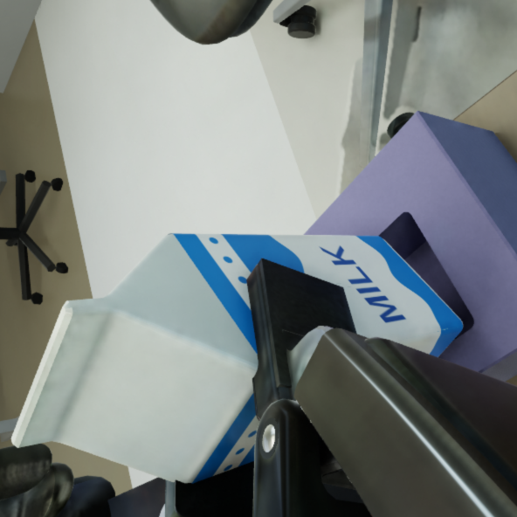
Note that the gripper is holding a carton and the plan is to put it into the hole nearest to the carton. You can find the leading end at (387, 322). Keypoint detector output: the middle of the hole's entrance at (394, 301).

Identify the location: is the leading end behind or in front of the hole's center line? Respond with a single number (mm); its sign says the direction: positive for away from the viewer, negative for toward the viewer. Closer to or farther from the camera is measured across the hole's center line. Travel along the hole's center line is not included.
-0.9

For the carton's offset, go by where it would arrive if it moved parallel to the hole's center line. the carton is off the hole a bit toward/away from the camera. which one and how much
toward, 0.9 mm

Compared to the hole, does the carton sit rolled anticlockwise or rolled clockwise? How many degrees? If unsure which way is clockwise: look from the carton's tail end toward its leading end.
12.7° anticlockwise

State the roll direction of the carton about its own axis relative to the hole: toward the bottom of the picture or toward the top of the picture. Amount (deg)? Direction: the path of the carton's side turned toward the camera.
12.7° up

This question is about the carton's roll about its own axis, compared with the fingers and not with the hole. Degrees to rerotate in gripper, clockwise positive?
+3.7°

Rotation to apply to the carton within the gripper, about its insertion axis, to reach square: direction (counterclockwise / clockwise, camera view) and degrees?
clockwise, 3.7°

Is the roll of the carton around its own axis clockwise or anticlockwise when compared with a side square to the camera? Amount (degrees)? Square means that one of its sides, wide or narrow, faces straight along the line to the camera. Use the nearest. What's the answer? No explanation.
35.9° anticlockwise

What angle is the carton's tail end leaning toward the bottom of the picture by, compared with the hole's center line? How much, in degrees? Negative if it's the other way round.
1.4

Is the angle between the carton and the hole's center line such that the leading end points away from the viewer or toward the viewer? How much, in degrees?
3.5° away

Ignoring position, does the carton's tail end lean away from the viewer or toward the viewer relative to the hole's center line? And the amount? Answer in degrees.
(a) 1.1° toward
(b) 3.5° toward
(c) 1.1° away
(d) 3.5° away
b

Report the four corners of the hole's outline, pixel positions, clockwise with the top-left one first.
(327, 283), (407, 208), (478, 324), (381, 389)

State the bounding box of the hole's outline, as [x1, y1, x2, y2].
[327, 208, 478, 389]

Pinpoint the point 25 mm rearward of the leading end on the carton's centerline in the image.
(335, 330)

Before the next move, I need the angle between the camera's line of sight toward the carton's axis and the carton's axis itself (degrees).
35.0

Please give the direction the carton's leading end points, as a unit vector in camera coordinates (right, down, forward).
[0.71, -0.04, 0.70]

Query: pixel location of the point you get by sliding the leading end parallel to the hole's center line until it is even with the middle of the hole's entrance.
(398, 320)

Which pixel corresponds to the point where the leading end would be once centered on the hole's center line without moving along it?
(383, 302)
